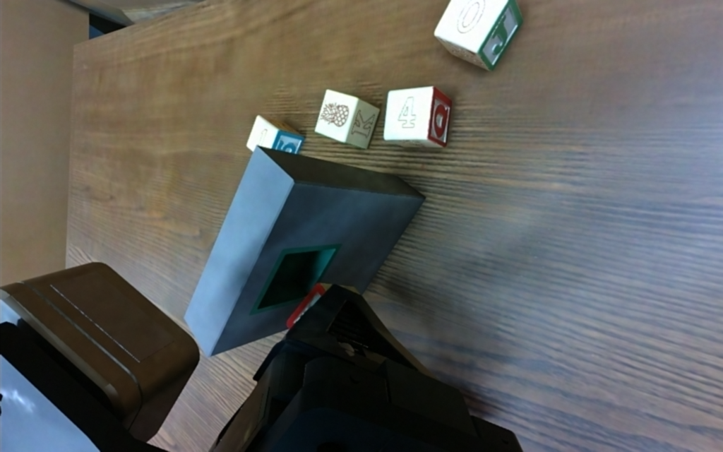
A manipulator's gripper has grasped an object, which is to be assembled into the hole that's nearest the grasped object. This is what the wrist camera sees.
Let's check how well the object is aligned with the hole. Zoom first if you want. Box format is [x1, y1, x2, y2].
[190, 210, 370, 390]
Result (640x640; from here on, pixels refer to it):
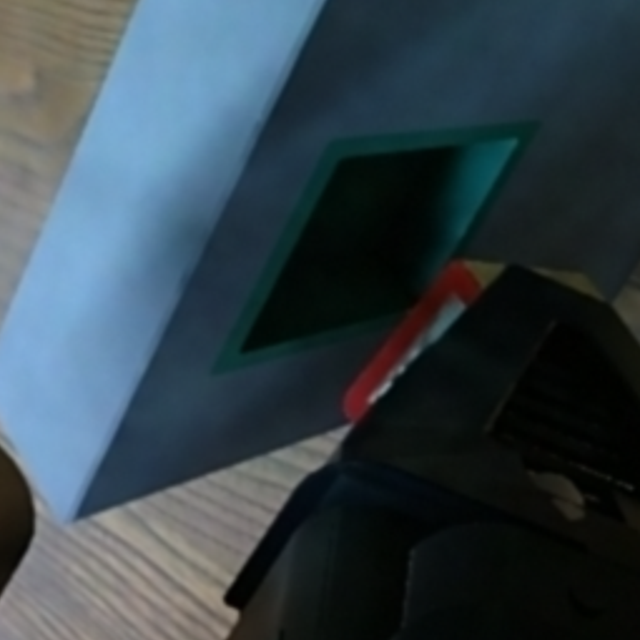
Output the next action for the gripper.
Swing the object's back end 5.8° right and 5.8° to the far side, pivoting on its leading end. Turn it 10.2° counterclockwise, as seen from its back end. Move the object 16 mm to the near side. Then push it straight in.
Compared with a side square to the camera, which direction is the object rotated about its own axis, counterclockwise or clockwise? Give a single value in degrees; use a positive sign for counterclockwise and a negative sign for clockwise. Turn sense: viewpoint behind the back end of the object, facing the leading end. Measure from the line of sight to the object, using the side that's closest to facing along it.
31.1
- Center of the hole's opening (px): (385, 241)
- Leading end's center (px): (465, 331)
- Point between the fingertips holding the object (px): (505, 361)
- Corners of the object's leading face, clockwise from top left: (453, 253), (581, 268), (475, 397), (338, 400)
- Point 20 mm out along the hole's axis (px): (469, 337)
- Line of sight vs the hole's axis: 61.8°
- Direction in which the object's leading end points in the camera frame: [-0.57, -0.61, 0.56]
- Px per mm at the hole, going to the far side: 3.2
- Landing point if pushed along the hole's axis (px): (418, 277)
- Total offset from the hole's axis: 16 mm
